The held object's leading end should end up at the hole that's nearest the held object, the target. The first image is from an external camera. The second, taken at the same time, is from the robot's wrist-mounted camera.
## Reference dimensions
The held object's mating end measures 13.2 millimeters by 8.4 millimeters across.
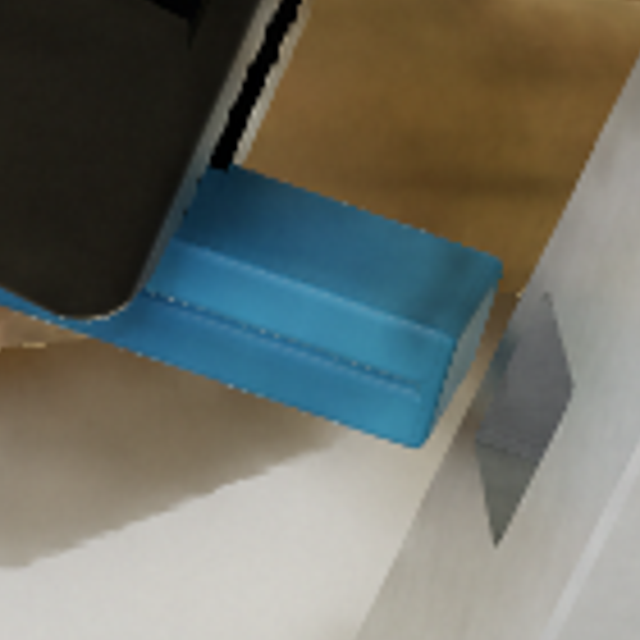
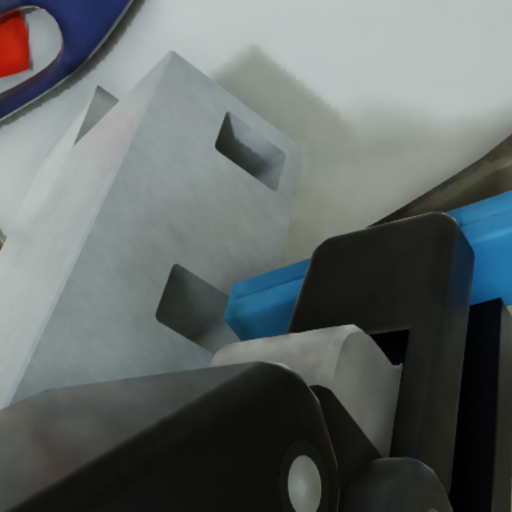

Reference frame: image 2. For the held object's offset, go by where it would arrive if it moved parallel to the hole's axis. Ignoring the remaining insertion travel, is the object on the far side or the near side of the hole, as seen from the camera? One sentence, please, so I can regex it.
It is on the far side.
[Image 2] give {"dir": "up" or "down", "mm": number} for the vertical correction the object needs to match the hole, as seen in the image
{"dir": "up", "mm": 5.2}
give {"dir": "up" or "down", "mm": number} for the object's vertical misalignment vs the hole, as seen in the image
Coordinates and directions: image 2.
{"dir": "down", "mm": 5.2}
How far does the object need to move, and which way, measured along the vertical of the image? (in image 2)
5.2 mm toward the top
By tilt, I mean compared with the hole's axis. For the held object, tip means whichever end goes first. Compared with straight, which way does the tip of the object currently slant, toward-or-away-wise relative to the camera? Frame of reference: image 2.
Toward the camera
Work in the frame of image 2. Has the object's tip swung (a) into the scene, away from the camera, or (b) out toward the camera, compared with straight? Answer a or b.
b
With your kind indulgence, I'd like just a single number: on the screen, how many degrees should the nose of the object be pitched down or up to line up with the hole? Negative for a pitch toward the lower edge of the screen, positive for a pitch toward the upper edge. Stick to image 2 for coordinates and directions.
-8°
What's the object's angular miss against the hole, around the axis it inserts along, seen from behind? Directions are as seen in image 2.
7 degrees clockwise
